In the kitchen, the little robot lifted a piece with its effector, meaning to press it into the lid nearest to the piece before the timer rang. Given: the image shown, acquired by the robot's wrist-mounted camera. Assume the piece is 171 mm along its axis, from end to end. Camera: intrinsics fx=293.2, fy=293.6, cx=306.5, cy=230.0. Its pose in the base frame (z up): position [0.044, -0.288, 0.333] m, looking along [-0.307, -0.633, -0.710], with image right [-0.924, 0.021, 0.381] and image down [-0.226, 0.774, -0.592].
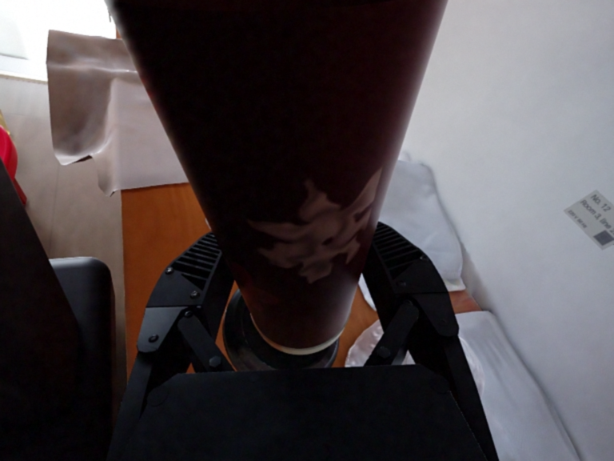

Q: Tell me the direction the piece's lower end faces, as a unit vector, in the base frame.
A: [-0.39, 0.07, -0.92]
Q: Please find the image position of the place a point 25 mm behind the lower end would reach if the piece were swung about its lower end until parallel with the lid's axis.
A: (315, 291)
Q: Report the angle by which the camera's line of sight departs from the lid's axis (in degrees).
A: 29.2°
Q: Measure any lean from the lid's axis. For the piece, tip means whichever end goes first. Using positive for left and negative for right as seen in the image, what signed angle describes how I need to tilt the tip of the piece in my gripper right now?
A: 23.3°
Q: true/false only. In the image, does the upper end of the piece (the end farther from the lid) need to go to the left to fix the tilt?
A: false
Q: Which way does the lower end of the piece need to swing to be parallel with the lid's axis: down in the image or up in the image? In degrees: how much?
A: up, 3.7°
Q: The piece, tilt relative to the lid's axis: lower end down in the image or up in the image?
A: down
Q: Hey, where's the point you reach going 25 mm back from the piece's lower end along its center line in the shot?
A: (299, 287)
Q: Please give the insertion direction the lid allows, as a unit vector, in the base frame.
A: [0.00, 0.00, -1.00]
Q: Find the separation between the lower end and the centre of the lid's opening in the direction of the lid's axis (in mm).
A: 24.2 mm
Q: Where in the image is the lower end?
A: (301, 307)
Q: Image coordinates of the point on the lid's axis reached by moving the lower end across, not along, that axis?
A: (301, 306)
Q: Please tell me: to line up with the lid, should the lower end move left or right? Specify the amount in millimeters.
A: right, 0.2 mm
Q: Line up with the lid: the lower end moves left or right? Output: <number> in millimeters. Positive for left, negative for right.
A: -0.2
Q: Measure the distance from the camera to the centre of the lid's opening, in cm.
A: 22.7 cm
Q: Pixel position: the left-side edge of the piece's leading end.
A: (253, 308)
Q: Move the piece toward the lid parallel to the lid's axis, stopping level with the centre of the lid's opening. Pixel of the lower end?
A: (289, 320)
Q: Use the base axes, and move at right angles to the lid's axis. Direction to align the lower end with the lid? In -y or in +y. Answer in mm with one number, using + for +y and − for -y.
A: -0.4
